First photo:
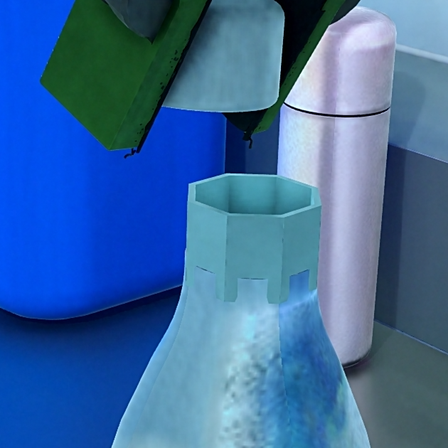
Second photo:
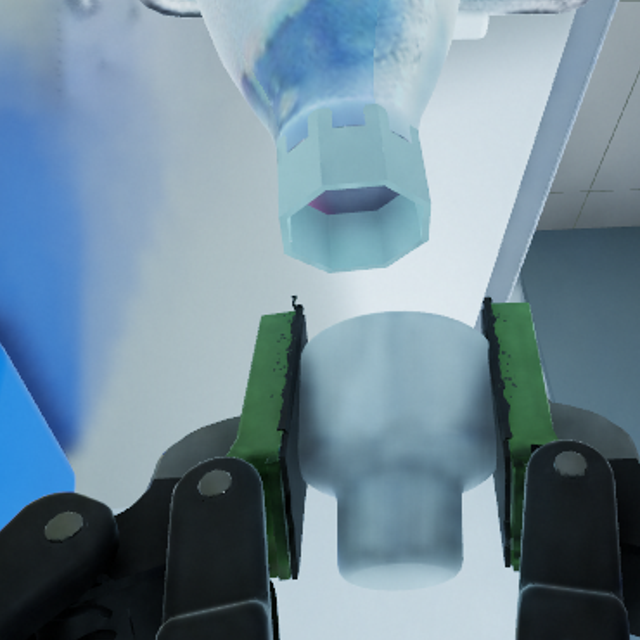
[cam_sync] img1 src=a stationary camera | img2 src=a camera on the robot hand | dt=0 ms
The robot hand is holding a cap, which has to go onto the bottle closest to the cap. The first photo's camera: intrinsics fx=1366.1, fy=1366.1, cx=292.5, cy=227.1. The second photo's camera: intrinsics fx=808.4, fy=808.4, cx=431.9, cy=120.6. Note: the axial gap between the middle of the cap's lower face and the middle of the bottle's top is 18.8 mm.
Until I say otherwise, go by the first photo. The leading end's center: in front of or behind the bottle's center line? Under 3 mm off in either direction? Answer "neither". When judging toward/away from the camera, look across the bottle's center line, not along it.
Behind

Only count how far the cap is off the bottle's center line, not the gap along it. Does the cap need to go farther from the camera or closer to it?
Closer to the camera, by 5.4 mm.

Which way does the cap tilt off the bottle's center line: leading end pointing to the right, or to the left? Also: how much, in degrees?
Left, 3.2°

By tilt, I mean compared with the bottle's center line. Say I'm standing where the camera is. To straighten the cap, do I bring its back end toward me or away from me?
Toward

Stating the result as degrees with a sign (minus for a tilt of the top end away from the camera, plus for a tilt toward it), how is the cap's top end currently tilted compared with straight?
-5.1°
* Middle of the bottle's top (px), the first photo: [254, 194]
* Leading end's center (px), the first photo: [193, 96]
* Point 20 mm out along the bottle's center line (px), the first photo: [258, 100]
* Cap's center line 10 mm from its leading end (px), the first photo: [197, 48]
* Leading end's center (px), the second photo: [397, 354]
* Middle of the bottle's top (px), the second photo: [356, 229]
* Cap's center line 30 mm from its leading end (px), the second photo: [400, 534]
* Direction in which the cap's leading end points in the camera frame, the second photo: [-0.04, -0.74, 0.67]
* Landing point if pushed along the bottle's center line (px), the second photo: [386, 267]
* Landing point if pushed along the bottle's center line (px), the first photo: [190, 183]

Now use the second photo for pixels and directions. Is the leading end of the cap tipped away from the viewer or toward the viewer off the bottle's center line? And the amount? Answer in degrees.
Toward, 1.0°

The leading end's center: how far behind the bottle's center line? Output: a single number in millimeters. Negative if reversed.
13.6
